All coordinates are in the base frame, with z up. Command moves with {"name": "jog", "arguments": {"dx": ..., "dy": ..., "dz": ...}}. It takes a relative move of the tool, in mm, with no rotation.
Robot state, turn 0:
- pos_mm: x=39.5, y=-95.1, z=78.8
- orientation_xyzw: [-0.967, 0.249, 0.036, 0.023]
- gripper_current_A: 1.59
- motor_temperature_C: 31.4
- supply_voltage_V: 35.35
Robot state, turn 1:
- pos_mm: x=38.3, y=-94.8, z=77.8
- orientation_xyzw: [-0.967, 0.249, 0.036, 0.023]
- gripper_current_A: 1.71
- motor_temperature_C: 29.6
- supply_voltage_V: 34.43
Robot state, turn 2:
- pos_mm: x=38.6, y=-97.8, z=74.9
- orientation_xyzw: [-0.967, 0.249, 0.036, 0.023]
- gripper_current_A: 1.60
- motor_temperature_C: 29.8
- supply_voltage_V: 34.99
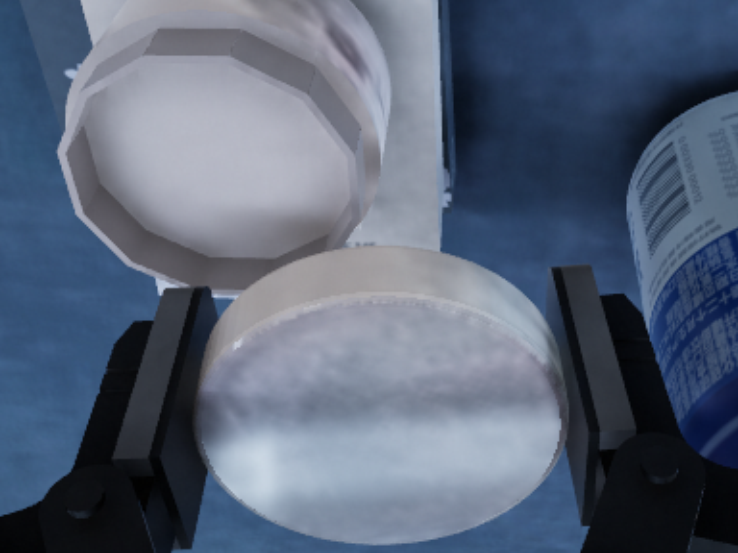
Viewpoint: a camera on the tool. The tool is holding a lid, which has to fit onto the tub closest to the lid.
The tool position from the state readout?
x=38.6, y=-97.8, z=74.9
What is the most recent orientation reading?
[-0.967, 0.249, 0.036, 0.023]
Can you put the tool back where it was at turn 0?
{"name": "jog", "arguments": {"dx": 0.9, "dy": 2.7, "dz": 3.9}}
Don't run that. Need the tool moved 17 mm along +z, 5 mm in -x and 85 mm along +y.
{"name": "jog", "arguments": {"dx": -5.0, "dy": 85.0, "dz": 17.0}}
